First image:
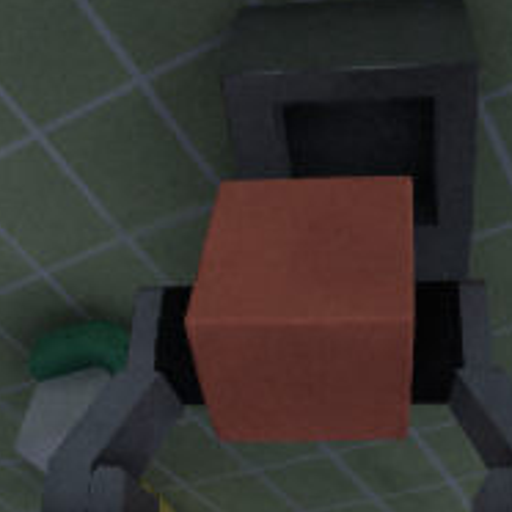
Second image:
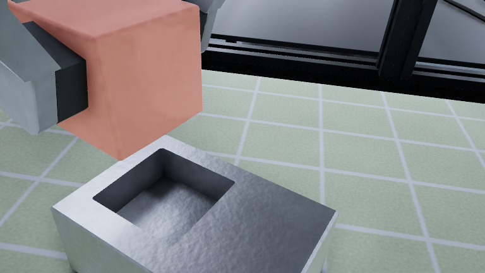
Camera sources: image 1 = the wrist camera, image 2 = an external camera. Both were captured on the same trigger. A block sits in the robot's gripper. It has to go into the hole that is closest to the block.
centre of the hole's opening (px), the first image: [359, 167]
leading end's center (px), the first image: [320, 246]
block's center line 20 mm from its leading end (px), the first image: [314, 326]
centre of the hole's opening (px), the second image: [166, 189]
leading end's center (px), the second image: [124, 112]
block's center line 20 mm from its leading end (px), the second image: [115, 52]
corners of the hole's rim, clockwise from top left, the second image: [90, 198], [161, 147], [236, 182], [172, 247]
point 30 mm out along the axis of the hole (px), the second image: [160, 121]
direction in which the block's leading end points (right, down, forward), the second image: [-0.07, 0.80, 0.60]
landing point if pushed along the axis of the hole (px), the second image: [136, 192]
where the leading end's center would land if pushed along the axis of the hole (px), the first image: [325, 142]

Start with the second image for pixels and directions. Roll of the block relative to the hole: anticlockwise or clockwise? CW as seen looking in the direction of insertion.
clockwise

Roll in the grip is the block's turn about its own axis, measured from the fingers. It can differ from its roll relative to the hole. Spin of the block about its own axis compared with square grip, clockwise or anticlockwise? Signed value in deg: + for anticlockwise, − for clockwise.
-0.8

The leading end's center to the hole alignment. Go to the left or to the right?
right

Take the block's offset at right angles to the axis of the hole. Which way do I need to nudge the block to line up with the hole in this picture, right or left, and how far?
Right, 10.6 mm

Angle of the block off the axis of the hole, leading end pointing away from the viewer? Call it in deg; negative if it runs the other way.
1.3

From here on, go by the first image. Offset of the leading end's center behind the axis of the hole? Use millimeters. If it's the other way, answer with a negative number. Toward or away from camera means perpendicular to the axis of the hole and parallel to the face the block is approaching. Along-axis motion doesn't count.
-7.0

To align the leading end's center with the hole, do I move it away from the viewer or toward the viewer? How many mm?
away, 7.0 mm
